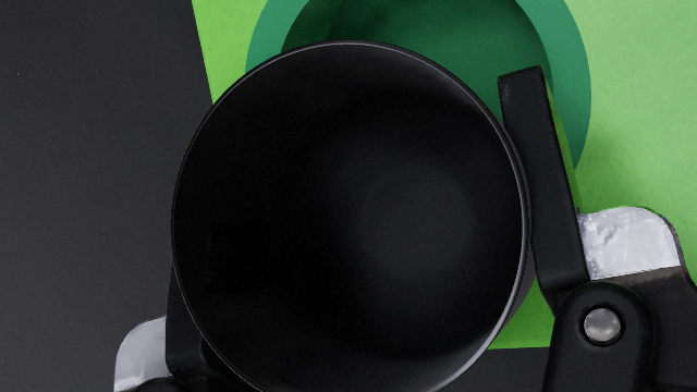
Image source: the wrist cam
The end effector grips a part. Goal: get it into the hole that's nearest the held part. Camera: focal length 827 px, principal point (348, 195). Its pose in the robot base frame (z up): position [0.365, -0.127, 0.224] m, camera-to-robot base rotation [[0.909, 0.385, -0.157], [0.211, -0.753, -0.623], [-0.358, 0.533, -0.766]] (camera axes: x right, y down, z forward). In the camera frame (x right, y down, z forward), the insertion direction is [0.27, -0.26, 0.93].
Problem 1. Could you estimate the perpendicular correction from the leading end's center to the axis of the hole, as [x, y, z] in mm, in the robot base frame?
[-11.4, 20.5, -7.1]
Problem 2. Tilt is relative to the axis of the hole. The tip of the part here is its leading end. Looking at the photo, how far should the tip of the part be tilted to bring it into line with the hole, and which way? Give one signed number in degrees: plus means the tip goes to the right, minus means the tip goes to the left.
-2.7°
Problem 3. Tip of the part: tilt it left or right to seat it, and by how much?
Left by 2.7°
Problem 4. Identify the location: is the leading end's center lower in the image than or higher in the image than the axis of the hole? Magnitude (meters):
Lower, 0.024 m
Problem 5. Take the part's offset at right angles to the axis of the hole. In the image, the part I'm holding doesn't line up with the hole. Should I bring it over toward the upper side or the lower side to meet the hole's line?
upper
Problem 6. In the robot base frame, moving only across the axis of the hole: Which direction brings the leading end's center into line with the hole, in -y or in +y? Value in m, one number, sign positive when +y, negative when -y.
0.021
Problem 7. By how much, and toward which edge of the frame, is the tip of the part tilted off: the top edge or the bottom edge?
16.4° toward the bottom edge
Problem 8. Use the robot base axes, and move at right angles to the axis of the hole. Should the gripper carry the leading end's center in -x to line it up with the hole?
Yes
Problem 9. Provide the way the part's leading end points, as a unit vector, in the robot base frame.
[0.14, -0.55, -0.82]
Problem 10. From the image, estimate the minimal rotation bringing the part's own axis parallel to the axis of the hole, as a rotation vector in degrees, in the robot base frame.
[15, 8, -3]
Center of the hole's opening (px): (407, 101)
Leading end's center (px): (419, 224)
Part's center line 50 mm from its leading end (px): (343, 226)
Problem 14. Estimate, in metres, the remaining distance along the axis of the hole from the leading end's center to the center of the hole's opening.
Hard to tell when looking along the axis: roughly 0.000 to 0.015 m. A side view would help.
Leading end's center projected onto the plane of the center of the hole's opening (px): (423, 219)
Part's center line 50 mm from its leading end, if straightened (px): (354, 323)
